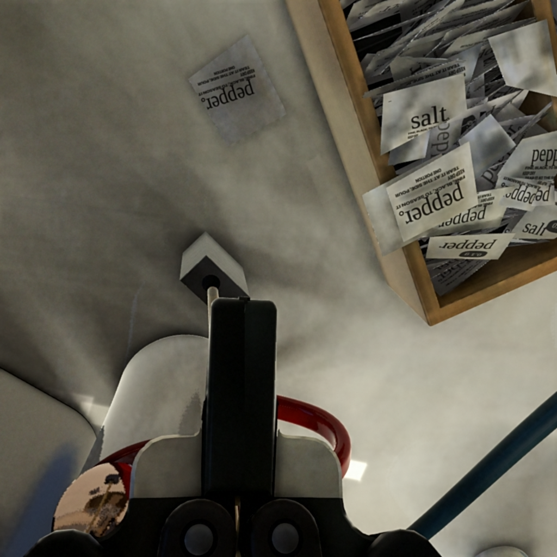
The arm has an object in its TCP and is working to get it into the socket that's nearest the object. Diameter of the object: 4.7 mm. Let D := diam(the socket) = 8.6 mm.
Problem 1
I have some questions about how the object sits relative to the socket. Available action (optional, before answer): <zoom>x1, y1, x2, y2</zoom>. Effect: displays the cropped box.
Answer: <zoom>160, 230, 260, 330</zoom>
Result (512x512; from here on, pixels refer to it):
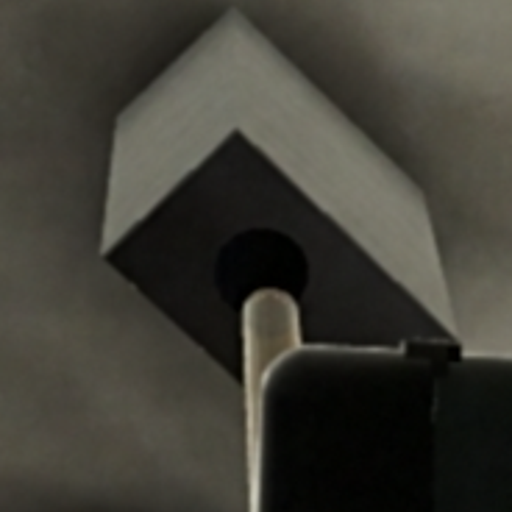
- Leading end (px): (270, 310)
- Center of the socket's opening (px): (261, 273)
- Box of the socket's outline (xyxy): [214, 228, 308, 317]
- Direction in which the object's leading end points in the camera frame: [-0.14, -0.33, 0.94]
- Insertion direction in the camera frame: [-0.14, -0.32, 0.94]
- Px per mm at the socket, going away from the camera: 10.3
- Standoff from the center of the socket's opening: 5 mm
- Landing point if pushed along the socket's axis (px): (268, 291)
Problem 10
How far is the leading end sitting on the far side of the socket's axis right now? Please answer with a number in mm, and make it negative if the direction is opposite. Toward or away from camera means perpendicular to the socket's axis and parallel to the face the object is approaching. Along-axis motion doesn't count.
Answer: 2
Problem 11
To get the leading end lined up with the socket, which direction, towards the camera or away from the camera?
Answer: Towards
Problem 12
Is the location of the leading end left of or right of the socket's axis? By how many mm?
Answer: Right, 1 mm
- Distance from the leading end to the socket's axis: 2 mm
